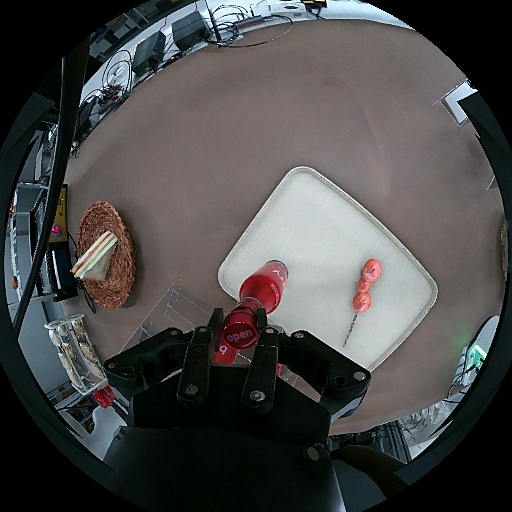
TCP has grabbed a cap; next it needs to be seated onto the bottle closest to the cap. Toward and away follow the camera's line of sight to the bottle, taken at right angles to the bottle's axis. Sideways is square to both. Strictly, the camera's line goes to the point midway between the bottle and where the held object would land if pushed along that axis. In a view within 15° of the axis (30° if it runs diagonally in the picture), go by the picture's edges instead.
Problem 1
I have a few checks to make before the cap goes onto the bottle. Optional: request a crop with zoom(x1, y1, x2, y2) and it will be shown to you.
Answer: zoom(190, 260, 290, 360)
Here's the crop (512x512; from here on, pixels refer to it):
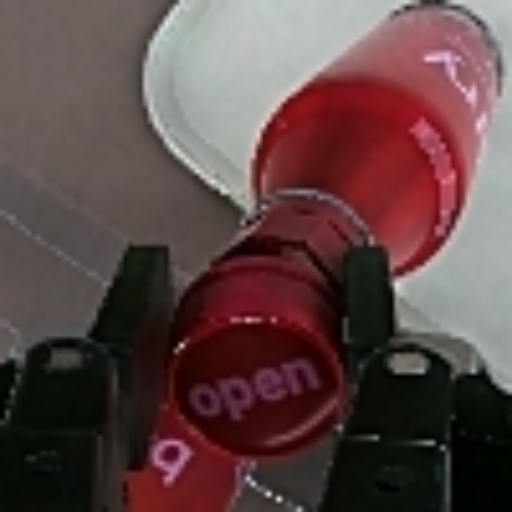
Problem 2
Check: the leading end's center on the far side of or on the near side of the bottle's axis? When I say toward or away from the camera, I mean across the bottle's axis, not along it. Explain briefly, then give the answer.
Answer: Leading end at (260, 335), bottle at (274, 298)
Gap along the axis ≈ 4.3 mm
Pushed straight on, it lands at (268, 324)
Its miss has a component of 23.9 px to the far side
Scale that way ≈ 5.06 px/mm
Offset = 23.9 / 5.06 = 4.7 mm
Answer: far side
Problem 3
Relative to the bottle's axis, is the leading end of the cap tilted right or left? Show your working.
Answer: Leading end at (260, 335)
10 mm back along its center line: (257, 366)
If it were straight, that would be at (241, 363)
The difference has a component of 15.5 px right
At about 6.46 px/mm, that's 15.5 / 6.46 = 2.4 mm
Its tail end leans asin(2.4 / 10) = 14° that way, so its leading end points left
Answer: left
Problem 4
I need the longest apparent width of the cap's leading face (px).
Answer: 178
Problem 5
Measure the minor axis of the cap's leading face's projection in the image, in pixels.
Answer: 151
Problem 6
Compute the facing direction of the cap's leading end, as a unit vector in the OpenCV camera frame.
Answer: [-0.02, -0.16, 0.99]
